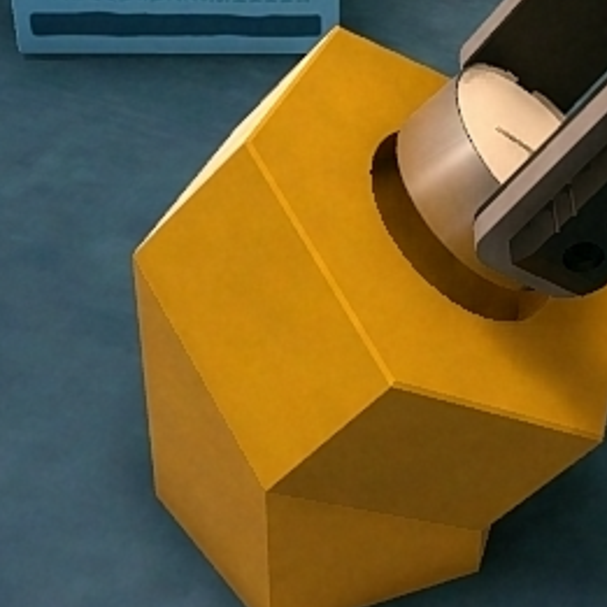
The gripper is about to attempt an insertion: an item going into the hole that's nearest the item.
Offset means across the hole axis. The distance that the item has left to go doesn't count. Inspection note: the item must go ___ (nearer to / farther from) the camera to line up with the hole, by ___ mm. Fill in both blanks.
Nearer to, 2.7 mm

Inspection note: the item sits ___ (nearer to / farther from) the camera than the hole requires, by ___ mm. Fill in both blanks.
Farther from, 2.7 mm

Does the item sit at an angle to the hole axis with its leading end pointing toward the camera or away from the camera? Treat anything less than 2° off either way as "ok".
Toward

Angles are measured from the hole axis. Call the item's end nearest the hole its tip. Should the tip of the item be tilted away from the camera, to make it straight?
Yes

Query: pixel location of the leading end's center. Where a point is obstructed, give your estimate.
(477, 200)

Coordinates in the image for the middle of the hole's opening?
(465, 222)

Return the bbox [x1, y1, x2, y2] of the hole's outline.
[370, 128, 551, 321]

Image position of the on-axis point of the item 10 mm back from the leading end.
(517, 168)

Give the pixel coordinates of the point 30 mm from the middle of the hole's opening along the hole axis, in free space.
(580, 119)

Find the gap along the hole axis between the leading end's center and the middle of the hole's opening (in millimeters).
3.1 mm

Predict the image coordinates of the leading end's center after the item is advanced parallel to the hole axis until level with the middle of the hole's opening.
(466, 210)
